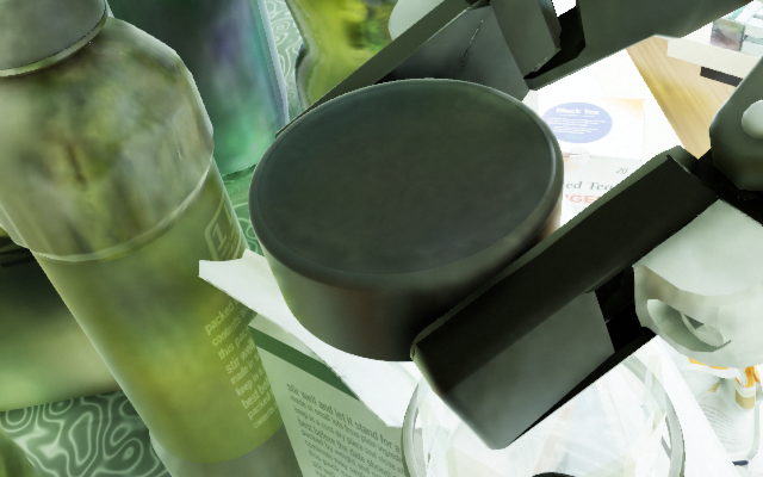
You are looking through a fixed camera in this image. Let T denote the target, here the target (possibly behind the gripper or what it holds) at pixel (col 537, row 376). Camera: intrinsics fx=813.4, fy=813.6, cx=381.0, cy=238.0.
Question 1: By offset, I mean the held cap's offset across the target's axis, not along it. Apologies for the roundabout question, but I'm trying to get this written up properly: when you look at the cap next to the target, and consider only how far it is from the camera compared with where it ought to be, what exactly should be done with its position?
Move it closer to the camera
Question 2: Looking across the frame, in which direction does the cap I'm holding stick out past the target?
To the left.
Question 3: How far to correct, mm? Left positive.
-15 mm
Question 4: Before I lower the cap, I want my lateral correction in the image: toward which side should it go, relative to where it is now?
The right.
